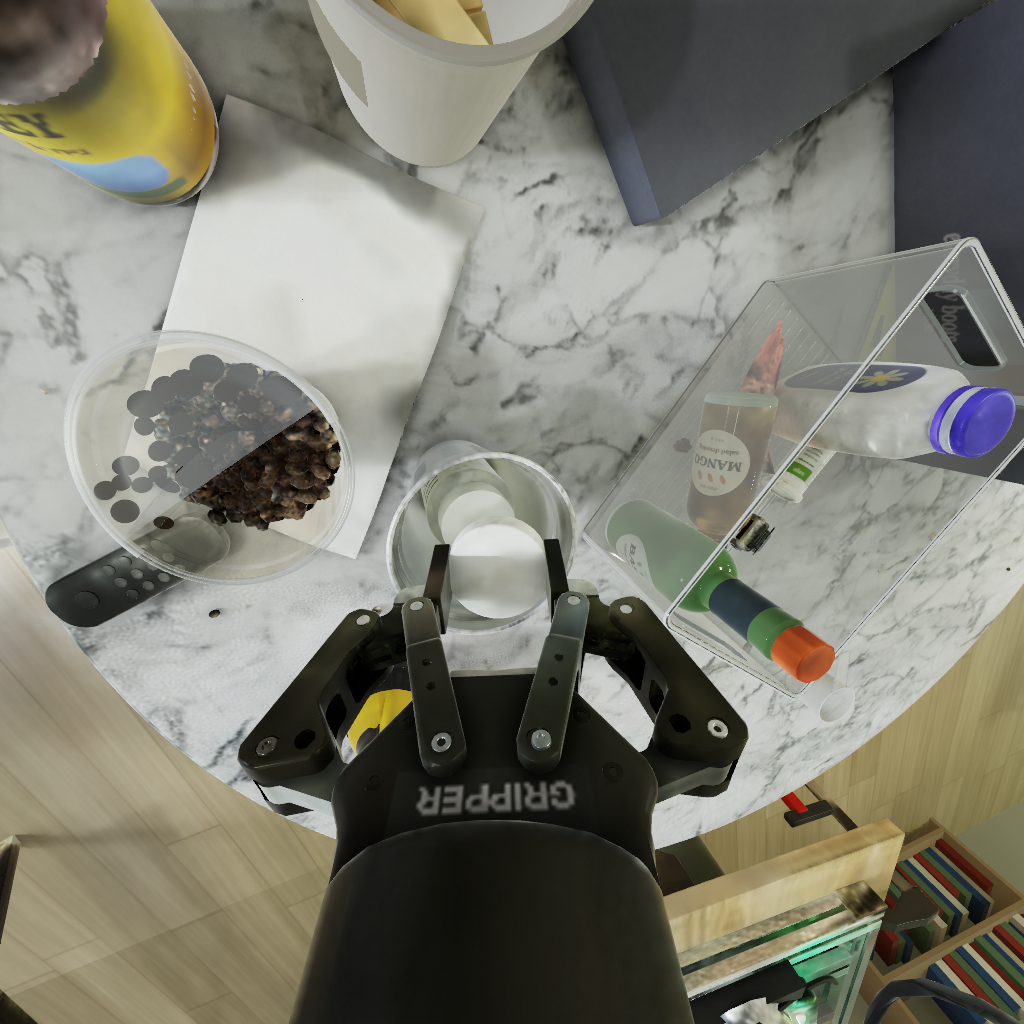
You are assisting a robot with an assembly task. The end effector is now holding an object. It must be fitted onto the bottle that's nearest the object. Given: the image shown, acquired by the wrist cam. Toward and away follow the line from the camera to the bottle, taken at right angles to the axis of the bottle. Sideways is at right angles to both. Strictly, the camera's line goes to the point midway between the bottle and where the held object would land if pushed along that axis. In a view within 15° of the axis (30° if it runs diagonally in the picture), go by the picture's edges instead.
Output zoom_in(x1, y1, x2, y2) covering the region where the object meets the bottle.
zoom_in(380, 420, 590, 630)
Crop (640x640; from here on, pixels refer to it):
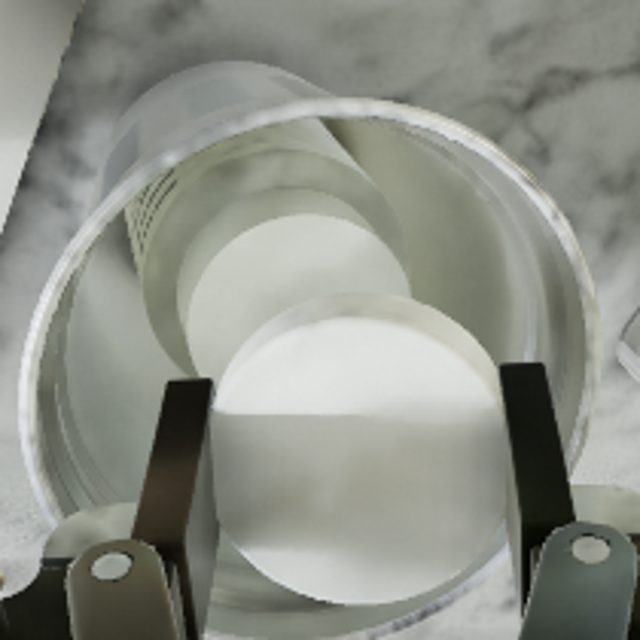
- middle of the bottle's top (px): (302, 323)
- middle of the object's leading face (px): (362, 433)
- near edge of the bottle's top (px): (253, 226)
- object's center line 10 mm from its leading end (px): (360, 460)
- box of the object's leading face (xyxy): [213, 291, 511, 566]
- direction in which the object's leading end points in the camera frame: [0.01, -0.29, 0.96]
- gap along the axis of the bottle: 33.5 mm
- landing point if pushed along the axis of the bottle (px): (320, 351)

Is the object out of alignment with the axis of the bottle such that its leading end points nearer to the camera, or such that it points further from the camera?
further

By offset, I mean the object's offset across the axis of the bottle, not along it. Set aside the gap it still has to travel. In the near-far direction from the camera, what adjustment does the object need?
Move it nearer the camera.

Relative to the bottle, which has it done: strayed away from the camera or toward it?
away

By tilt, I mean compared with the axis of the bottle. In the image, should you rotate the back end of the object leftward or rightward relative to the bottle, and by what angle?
Rightward, 12.4°
